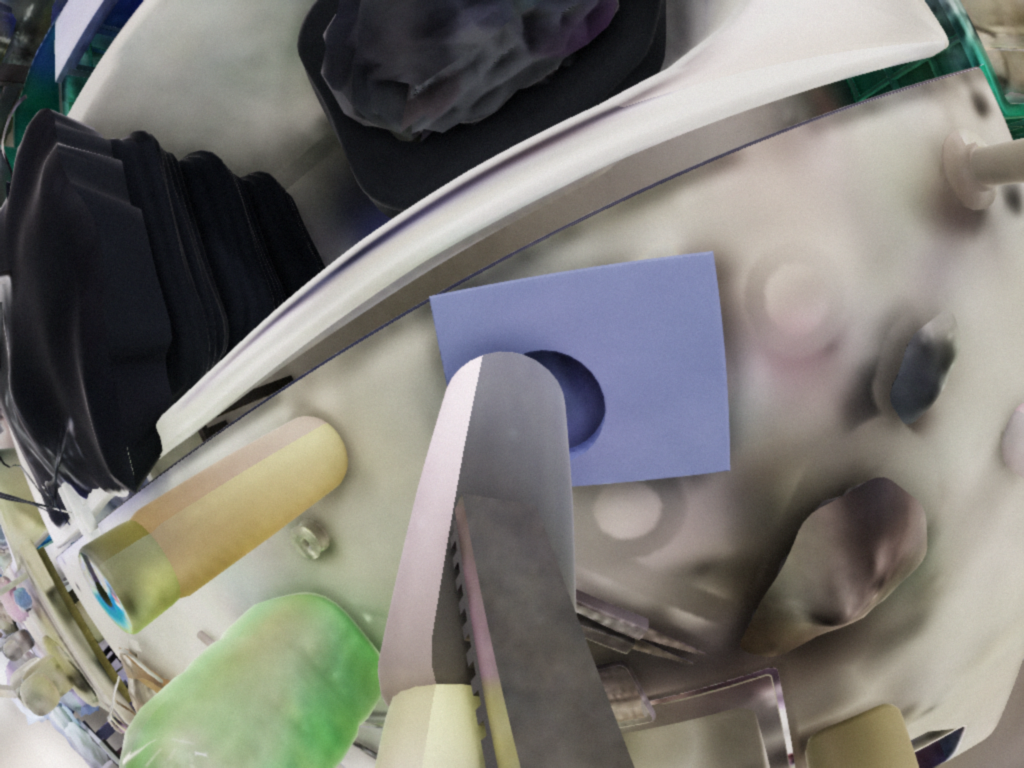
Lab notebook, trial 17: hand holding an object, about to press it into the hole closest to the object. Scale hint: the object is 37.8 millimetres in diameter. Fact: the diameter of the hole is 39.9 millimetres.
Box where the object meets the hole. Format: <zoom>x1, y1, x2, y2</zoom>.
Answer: <zoom>70, 158, 680, 768</zoom>
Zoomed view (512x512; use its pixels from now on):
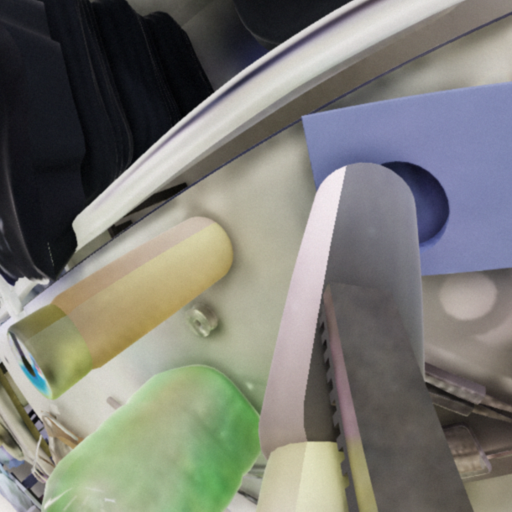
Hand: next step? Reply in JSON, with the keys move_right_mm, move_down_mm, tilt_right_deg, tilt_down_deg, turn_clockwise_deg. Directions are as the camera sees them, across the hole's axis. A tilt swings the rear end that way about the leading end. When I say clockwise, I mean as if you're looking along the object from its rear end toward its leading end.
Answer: {"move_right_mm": 11.7, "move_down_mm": 3.9, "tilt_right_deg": -11, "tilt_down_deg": -11, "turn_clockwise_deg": 0}
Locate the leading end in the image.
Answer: [365, 205]
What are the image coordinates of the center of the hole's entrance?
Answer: [398, 211]
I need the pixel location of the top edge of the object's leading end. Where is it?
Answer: [364, 161]
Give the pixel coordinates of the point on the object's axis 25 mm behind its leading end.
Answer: [361, 241]
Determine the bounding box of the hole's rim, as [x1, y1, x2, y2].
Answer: [350, 161, 449, 257]
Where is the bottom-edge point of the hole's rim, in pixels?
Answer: [397, 257]
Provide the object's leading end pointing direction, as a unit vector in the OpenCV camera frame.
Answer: [0.04, -0.43, 0.90]
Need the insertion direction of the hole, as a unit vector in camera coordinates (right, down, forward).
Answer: [0.23, -0.24, 0.94]
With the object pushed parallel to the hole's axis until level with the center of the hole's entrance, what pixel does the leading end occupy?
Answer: [370, 199]
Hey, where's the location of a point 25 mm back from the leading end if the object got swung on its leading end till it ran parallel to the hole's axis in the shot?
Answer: [345, 227]
